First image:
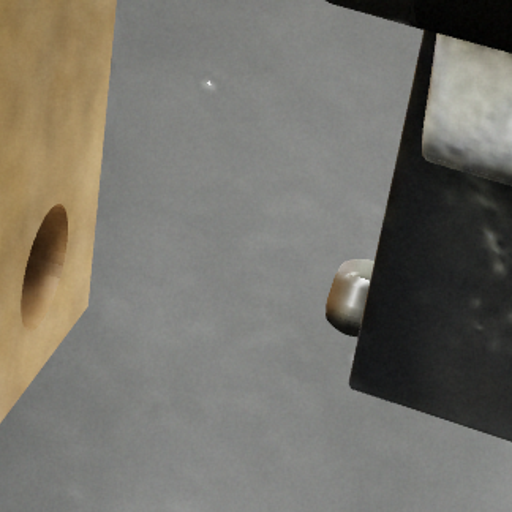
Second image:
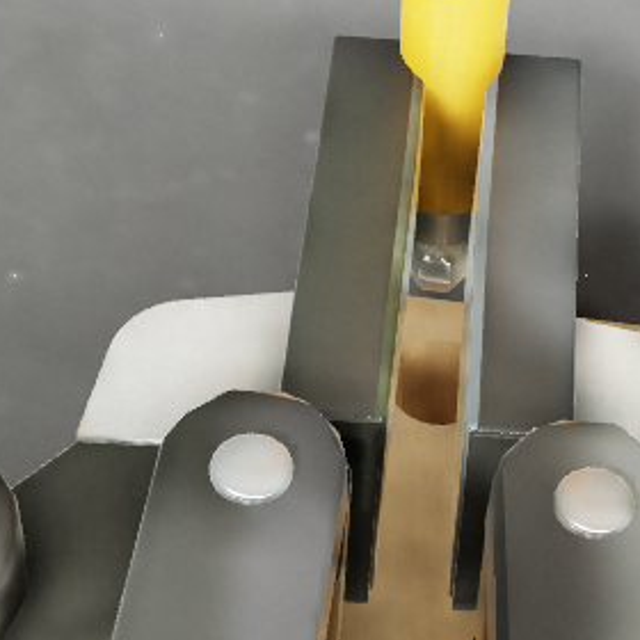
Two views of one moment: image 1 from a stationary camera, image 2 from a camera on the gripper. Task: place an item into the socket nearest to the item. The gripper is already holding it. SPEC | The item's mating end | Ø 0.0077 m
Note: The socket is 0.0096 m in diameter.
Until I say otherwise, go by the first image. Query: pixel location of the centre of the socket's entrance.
(44, 267)
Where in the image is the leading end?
(333, 289)
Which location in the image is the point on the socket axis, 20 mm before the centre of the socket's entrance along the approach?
(306, 334)
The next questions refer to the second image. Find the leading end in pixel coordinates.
(437, 274)
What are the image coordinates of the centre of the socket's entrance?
(440, 381)
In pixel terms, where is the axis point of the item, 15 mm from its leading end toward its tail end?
(445, 149)
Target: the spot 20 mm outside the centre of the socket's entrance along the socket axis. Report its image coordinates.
(447, 248)
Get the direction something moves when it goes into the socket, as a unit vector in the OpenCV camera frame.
[-0.10, 0.62, 0.77]
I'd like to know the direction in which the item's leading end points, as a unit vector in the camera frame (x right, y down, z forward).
[-0.11, 0.67, 0.74]
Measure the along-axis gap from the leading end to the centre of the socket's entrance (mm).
21.4
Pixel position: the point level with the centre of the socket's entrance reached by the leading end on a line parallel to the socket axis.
(431, 416)
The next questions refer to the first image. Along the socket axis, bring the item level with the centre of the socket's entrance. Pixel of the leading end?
(50, 218)
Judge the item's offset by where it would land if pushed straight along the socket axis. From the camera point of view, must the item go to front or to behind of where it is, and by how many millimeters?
To behind, 1.7 mm
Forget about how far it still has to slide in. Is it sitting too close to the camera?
Yes
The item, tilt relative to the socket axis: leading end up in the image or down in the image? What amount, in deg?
3° up
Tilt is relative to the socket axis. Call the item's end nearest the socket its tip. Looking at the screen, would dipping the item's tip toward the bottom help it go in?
Yes
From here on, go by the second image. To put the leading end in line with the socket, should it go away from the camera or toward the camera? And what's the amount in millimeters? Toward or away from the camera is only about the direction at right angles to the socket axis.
3.9 mm away
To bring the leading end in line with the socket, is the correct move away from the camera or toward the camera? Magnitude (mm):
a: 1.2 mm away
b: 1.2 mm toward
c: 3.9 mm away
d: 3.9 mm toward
c
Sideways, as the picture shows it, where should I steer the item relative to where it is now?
Further right
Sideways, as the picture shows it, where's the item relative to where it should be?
Too far left
